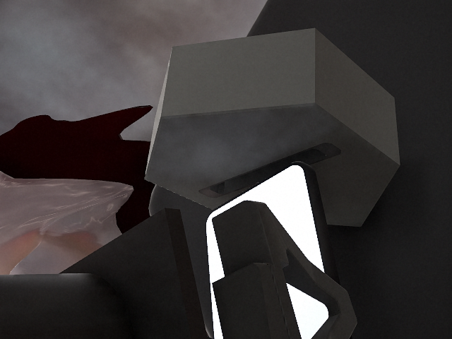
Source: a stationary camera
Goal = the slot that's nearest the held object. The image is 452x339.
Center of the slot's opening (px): (263, 173)
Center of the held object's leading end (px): (254, 188)
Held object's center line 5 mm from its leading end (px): (255, 196)
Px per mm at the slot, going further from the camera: 0.8
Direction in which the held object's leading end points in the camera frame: [-0.09, -0.83, 0.55]
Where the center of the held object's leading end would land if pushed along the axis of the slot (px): (255, 174)
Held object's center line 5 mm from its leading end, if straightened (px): (254, 196)
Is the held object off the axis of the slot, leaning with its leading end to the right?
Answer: No
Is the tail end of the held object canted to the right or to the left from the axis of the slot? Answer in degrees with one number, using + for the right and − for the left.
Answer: 10
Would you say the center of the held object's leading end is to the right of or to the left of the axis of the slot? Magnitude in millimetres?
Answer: Left, 4.2 mm
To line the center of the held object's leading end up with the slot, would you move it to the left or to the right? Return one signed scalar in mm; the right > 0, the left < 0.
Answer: 4.2
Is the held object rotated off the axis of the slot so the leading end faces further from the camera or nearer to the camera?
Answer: Further
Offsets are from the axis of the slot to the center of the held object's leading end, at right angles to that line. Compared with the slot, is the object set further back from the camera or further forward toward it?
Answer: Further back
